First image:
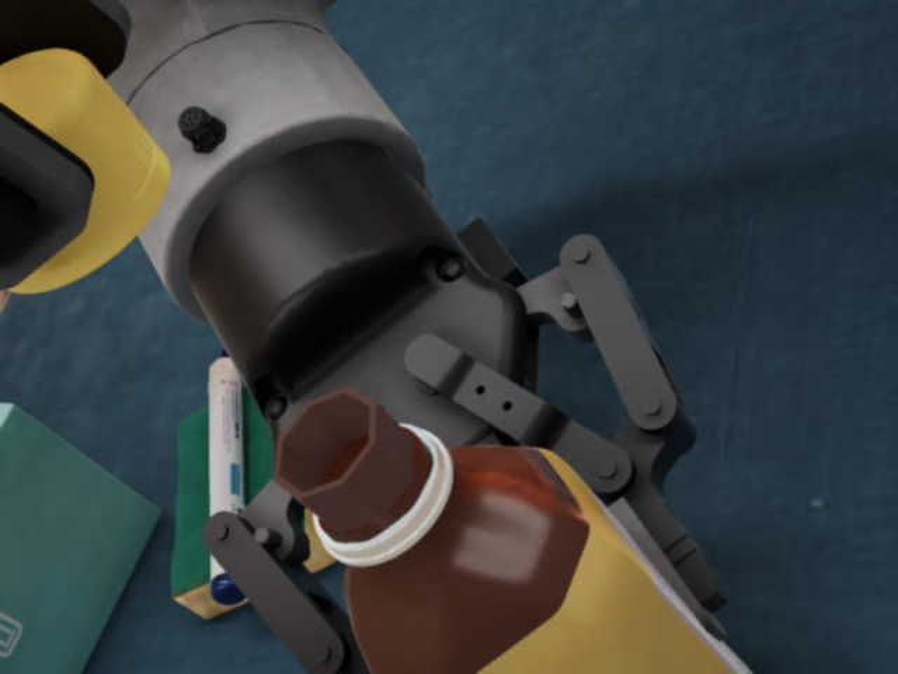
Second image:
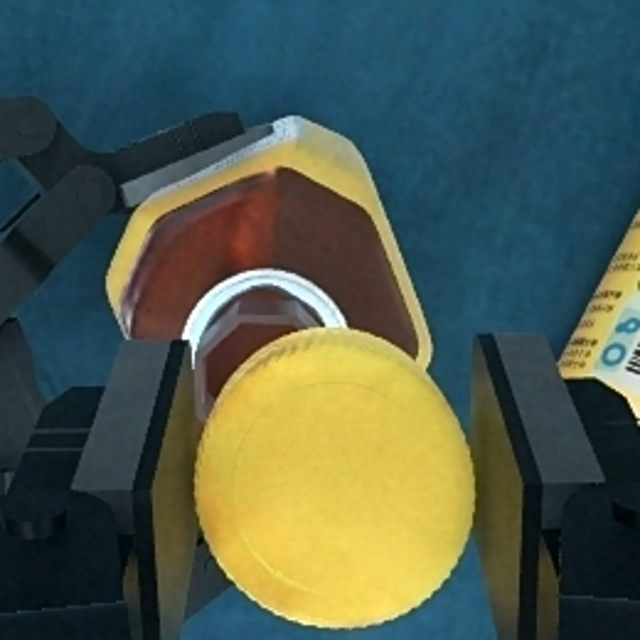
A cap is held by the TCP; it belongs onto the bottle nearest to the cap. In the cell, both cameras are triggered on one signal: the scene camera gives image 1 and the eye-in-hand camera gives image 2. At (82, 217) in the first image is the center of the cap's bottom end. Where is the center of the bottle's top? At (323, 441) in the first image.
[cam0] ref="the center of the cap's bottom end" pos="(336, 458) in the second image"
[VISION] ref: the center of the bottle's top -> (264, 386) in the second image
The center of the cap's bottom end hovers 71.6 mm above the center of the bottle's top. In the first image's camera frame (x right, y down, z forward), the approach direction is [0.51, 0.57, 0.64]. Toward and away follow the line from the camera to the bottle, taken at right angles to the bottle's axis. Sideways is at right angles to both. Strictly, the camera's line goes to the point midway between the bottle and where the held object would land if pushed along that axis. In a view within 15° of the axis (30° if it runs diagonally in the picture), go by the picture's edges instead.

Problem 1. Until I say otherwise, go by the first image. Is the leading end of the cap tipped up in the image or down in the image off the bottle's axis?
down

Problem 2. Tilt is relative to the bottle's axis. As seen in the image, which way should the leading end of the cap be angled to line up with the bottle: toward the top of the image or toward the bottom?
top

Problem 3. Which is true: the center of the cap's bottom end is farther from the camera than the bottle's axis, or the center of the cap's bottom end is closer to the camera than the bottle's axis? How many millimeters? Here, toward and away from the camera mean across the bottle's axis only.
12.6 mm closer

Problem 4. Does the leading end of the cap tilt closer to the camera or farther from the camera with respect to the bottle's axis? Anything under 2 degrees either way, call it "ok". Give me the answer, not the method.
farther

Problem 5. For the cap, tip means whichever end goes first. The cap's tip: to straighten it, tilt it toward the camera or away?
Toward, by 4°.
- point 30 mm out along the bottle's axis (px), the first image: (224, 350)
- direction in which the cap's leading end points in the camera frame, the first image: [0.40, 0.61, 0.68]
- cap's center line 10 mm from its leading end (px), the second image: (338, 472)
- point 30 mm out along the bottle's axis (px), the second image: (259, 433)
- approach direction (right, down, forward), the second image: [0.02, -0.21, 0.98]
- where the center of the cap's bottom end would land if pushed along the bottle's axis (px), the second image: (327, 337)
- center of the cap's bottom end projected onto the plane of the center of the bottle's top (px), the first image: (357, 470)
